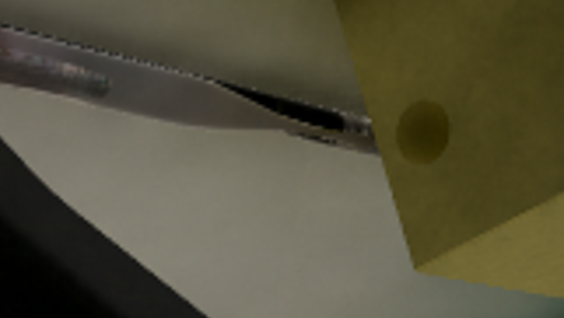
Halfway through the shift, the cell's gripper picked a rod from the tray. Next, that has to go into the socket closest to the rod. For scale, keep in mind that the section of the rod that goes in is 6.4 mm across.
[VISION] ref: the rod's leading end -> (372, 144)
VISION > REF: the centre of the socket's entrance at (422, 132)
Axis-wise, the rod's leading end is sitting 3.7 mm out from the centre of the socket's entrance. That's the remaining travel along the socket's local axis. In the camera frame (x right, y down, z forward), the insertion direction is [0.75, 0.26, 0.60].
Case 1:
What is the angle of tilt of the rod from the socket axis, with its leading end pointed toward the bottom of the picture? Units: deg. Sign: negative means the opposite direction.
-1
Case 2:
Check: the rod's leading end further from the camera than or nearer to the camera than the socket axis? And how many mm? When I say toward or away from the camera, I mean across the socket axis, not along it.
Further, 5 mm
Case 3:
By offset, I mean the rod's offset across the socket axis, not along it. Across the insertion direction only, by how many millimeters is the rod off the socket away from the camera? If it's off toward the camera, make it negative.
+5 mm
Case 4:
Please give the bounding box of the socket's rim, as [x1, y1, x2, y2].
[396, 99, 449, 165]
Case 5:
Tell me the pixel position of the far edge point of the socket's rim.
(397, 125)
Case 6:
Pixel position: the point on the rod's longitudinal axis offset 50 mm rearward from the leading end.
(97, 79)
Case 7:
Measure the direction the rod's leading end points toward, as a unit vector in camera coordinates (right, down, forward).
[0.74, 0.25, 0.62]
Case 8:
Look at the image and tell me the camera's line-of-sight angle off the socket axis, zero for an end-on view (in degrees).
39°
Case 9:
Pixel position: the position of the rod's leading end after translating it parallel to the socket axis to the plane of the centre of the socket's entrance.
(389, 148)
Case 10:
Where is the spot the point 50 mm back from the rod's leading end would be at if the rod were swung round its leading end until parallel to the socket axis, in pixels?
(93, 74)
